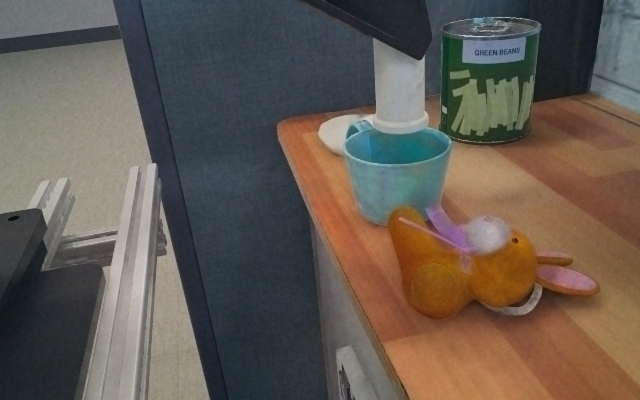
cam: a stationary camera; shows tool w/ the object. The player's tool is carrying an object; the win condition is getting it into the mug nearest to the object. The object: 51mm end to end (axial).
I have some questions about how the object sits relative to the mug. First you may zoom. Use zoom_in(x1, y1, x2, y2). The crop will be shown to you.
zoom_in(290, 0, 510, 220)
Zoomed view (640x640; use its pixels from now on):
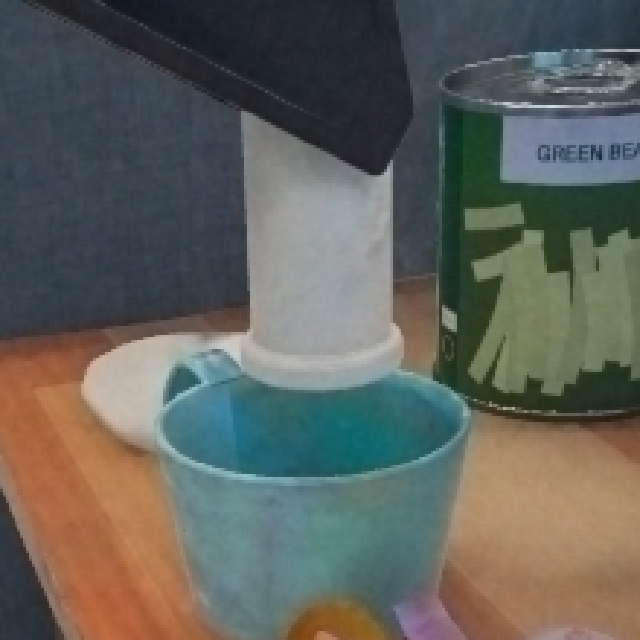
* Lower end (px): (321, 362)
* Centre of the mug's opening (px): (310, 416)
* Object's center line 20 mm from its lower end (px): (319, 256)
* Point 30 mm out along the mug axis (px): (307, 259)
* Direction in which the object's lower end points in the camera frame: [0.09, 0.87, 0.48]
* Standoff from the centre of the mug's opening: 10.3 mm
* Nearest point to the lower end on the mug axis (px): (309, 364)
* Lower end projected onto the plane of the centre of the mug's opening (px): (322, 414)

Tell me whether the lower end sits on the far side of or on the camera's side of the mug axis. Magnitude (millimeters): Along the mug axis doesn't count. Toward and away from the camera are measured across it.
0.8 mm to the far side
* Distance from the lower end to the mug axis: 2.4 mm
